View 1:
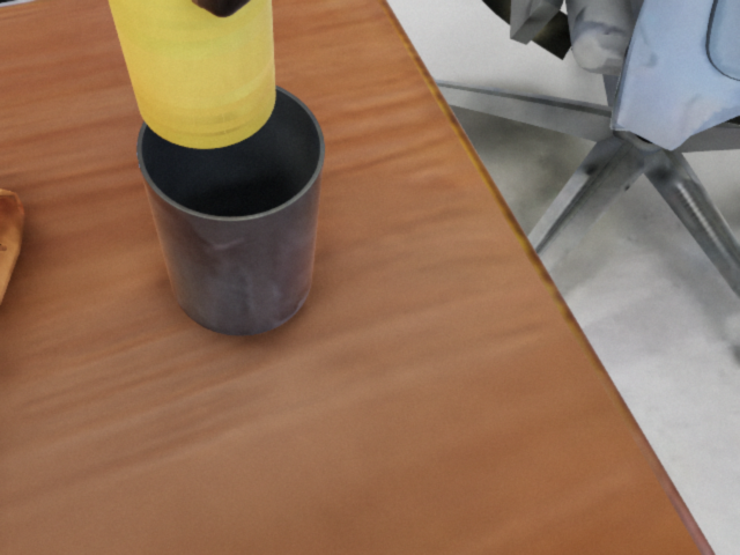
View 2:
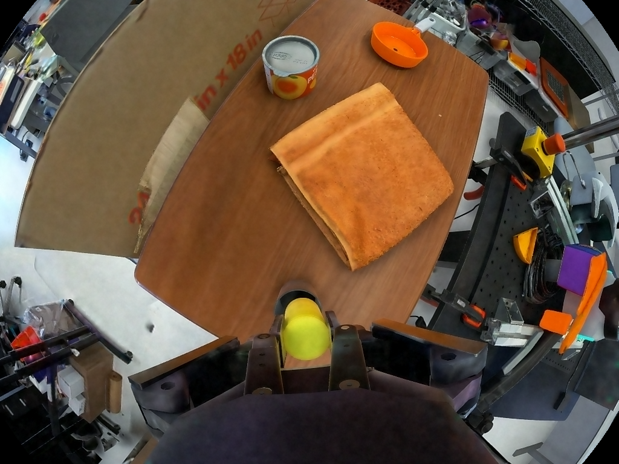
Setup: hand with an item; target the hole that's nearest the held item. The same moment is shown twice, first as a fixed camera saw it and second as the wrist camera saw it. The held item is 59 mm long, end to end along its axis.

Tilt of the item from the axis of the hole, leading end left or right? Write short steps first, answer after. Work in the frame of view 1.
Leading end at (207, 95)
20 mm back along its center line: (196, 24)
If it were straight, that would be at (199, 23)
The difference has a component of 3.3 px left
At about 5.24 px/mm, that's 3.3 / 5.24 = 0.6 mm
Its rear end leans asin(0.6 / 20) = 2° that way, so its leading end points right
Final answer: Right

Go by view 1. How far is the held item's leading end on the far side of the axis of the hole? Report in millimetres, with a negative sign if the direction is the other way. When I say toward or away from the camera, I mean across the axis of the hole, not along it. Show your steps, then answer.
View 1: leading end at (207, 95), hole at (232, 144)
View 2: leading end at (302, 314), hole at (298, 312)
Let g be the gap along the axis, d the offset away from view 1's camera, and s the offset to the right in view 1
s ≈ -4.5 mm
In view 1 it looks 10.5 mm out along the axis: 0.64 g + 0.77 d + 0.01 s = 10.5
In view 2 it looks 3.7 mm across the axis (right is positive): 0.74 d - 0.67 s = 3.7
Solving: g = 15.4 mm, d = 0.9 mm
Final answer: +0.9

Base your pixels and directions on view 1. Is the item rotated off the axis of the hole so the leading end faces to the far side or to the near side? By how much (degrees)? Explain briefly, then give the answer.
If it were straight, the item would be seen about 43° from end-on
It's seen about 43° from end-on
Its rear end leans 43 - 43 = 0°
Final answer: 0°

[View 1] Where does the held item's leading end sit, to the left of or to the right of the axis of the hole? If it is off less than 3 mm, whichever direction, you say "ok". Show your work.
Leading end at (207, 95), hole at (232, 144)
Gap along the axis ≈ 15.4 mm
Pushed straight in, it lands at (212, 142)
Its miss has a component of 19.3 px left
Scale that way ≈ 4.3 px/mm
Offset = 19.3 / 4.3 = 4.5 mm
Final answer: Left
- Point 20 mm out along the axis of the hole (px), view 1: (227, 83)
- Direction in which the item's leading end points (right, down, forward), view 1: [-0.08, 0.48, 0.87]
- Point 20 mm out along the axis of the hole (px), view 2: (298, 319)
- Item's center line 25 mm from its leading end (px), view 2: (303, 323)
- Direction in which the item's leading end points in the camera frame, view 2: [-0.07, 0.07, 1.00]
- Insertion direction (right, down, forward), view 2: [-0.05, 0.04, 1.00]
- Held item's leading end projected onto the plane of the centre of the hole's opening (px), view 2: (302, 309)
